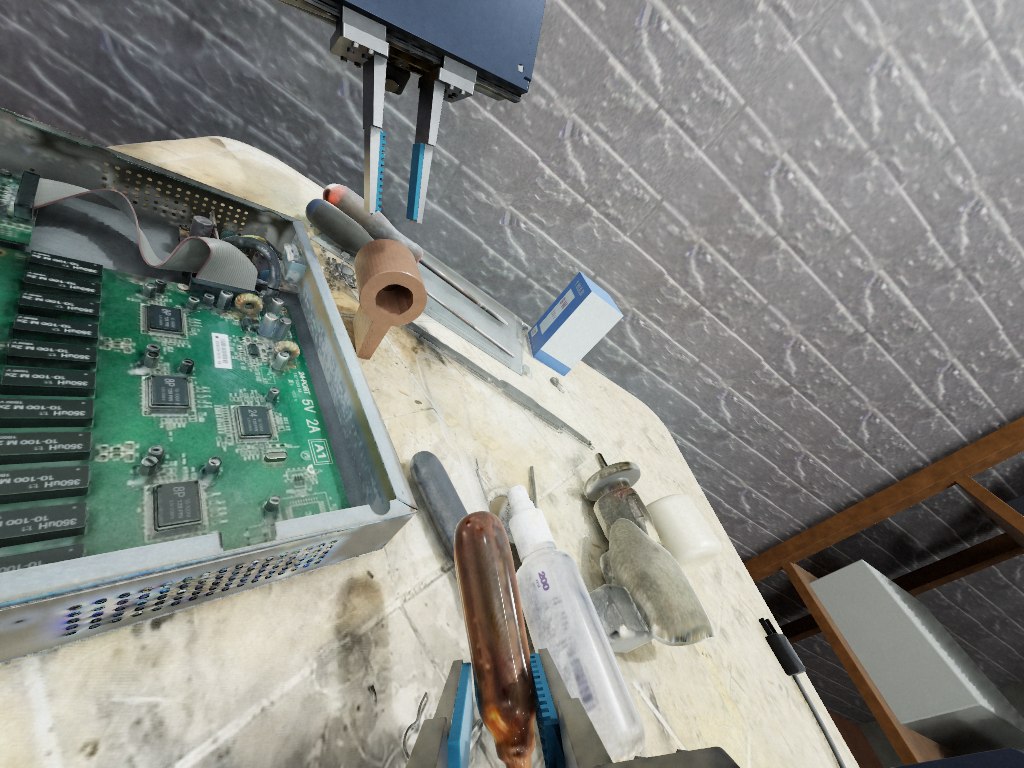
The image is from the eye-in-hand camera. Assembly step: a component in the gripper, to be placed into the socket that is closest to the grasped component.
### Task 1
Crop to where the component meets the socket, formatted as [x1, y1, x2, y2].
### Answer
[270, 138, 900, 768]
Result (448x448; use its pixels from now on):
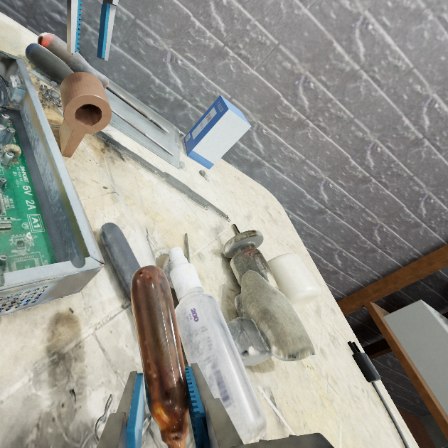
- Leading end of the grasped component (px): (146, 267)
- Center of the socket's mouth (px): (88, 115)
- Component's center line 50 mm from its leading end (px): (161, 357)
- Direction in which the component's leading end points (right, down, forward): [-0.23, -0.77, 0.60]
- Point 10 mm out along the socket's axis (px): (89, 120)
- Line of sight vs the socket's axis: 35 degrees
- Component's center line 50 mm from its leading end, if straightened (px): (171, 352)
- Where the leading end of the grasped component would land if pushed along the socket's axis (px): (99, 111)

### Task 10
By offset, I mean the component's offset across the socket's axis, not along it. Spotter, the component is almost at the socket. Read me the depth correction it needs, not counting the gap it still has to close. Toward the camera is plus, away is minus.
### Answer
-2.9 mm

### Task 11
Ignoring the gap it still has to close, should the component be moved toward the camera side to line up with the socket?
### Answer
No

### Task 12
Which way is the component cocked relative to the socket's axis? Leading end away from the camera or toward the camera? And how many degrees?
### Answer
Toward, 3 degrees

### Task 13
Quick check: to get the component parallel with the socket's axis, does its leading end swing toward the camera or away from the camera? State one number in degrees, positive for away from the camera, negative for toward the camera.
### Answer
3
